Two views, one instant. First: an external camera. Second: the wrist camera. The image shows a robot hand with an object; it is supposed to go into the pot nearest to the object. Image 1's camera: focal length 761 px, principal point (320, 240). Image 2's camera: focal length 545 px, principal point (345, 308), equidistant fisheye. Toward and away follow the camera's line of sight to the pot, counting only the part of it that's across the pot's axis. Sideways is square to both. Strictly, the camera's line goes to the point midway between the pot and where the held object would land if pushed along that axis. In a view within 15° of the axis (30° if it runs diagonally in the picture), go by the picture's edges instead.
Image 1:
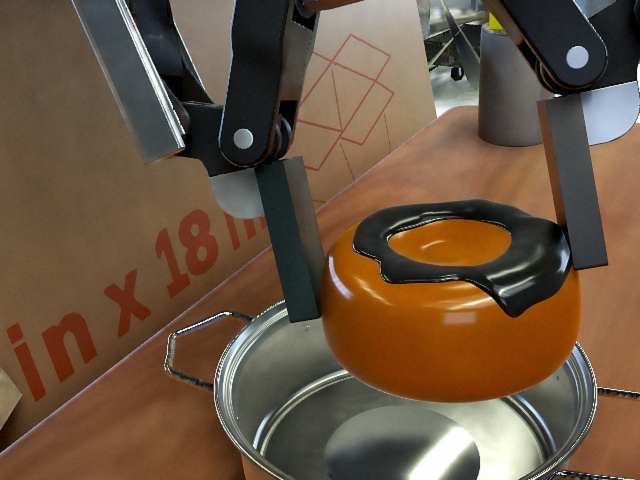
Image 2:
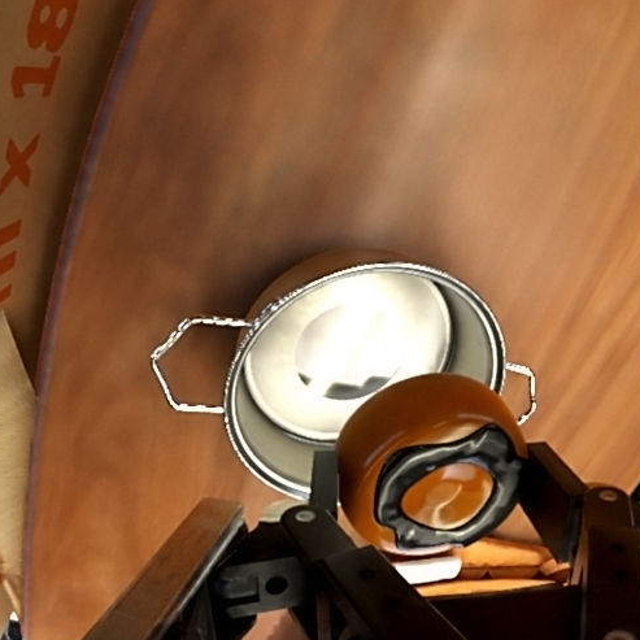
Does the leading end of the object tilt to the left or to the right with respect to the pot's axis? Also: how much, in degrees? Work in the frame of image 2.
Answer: Right, 1°
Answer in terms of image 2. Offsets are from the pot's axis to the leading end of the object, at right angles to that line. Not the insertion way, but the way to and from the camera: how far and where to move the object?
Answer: 12.8 mm closer to the camera
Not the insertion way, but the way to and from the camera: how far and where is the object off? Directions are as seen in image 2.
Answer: 12.8 mm too far from the camera
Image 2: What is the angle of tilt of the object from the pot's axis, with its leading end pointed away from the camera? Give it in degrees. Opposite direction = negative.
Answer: 3
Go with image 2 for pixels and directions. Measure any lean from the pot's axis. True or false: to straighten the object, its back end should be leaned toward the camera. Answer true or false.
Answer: false
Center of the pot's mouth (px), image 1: (399, 365)
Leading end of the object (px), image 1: (448, 336)
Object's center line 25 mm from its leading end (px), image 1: (445, 243)
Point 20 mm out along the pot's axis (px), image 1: (399, 301)
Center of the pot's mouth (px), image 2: (372, 401)
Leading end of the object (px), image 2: (420, 445)
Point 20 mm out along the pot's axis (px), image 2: (389, 439)
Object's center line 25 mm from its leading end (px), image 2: (444, 497)
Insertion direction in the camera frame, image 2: [-0.22, -0.44, 0.87]
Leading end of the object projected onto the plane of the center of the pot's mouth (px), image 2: (405, 417)
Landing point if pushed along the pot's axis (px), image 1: (447, 387)
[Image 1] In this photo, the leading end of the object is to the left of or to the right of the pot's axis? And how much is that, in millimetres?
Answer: Right, 12.2 mm
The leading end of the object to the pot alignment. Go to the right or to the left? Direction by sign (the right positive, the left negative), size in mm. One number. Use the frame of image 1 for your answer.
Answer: -12.2
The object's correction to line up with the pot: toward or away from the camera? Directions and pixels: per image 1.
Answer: Away
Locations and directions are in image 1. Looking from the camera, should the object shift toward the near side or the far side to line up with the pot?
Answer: Far side
